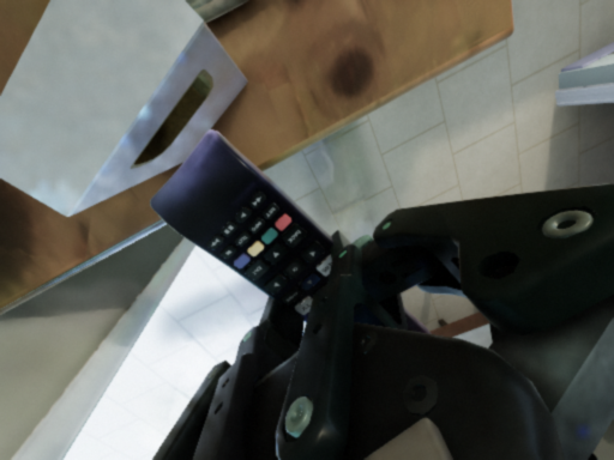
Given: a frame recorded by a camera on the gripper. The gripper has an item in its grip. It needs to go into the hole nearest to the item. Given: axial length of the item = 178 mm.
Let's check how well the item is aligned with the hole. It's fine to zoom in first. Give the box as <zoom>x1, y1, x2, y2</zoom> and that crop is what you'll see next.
<zoom>30, 30, 380, 380</zoom>
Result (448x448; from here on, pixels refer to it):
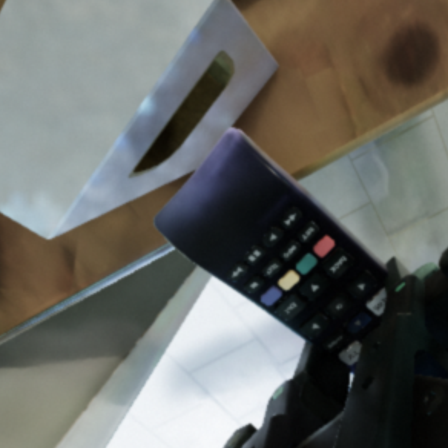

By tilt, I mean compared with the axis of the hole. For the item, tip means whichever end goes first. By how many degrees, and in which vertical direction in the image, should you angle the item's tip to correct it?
2° down

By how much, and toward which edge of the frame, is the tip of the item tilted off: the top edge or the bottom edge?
2° toward the top edge

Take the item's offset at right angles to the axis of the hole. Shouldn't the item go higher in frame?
Yes
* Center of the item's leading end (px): (193,171)
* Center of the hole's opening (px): (188,118)
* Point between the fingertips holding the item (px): (366,310)
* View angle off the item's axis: 83 degrees
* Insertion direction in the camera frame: [-0.71, -0.60, -0.37]
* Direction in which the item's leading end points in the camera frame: [-0.68, -0.63, -0.38]
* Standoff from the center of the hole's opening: 11 mm
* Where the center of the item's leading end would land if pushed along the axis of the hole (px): (162,146)
